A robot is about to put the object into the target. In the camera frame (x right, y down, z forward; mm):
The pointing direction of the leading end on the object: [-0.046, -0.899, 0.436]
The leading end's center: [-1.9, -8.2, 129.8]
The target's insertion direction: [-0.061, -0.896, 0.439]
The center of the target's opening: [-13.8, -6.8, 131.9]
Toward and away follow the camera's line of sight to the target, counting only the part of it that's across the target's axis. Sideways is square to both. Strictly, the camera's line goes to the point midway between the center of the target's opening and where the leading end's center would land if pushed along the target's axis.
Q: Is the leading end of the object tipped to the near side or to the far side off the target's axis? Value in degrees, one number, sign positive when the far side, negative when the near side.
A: -0.3
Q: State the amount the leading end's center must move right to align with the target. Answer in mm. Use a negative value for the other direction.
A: -11.8
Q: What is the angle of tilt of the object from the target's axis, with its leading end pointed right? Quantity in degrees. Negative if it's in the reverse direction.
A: 0.9
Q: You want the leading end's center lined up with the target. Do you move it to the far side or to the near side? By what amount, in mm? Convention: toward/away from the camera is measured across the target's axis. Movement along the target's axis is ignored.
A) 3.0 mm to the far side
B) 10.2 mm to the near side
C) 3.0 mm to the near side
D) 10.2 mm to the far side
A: A
